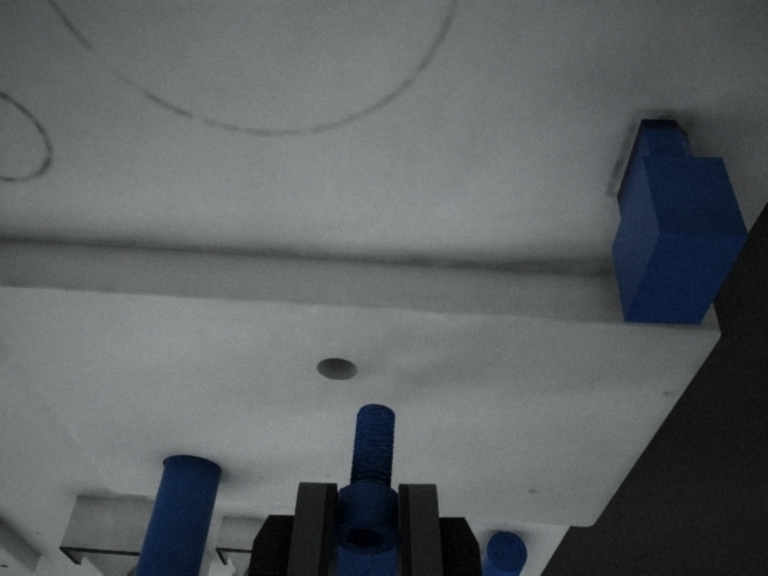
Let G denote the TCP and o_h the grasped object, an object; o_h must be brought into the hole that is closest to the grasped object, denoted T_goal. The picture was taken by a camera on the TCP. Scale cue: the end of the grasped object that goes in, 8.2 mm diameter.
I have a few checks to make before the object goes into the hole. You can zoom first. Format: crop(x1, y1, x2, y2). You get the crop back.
crop(250, 266, 560, 576)
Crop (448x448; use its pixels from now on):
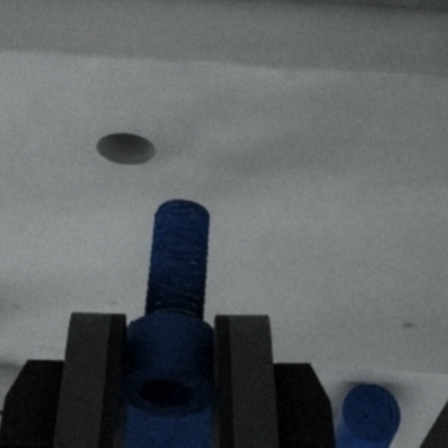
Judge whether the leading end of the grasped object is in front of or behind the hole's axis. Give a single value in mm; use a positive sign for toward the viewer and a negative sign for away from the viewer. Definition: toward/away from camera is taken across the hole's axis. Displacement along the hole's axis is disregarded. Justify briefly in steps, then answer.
Leading end at (182, 213), hole at (126, 150)
Gap along the axis ≈ 8.9 mm
Pushed straight in, it lands at (187, 161)
Its miss has a component of 5.2 px away from the viewer
Scale that way ≈ 3.42 px/mm
Offset = 5.2 / 3.42 = 1.5 mm
=> -1.5
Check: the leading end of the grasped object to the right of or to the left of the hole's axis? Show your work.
Leading end at (182, 213), hole at (126, 150)
Gap along the axis ≈ 8.9 mm
Pushed straight in, it lands at (187, 161)
Its miss has a component of 61.6 px to the right
Scale that way ≈ 6.55 px/mm
Offset = 61.6 / 6.55 = 9.4 mm
=> right
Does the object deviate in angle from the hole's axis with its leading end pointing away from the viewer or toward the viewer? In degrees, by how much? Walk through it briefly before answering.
If it were straight, the object would be seen about 62° from end-on
It's seen about 52° from end-on
Its rear end leans 62 - 52 = 10° toward the viewer, so its leading end points away from the viewer
=> 10° away
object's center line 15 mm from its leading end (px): (175, 301)
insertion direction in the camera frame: [0.07, -0.78, 0.62]
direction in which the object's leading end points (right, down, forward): [0.06, -0.67, 0.74]
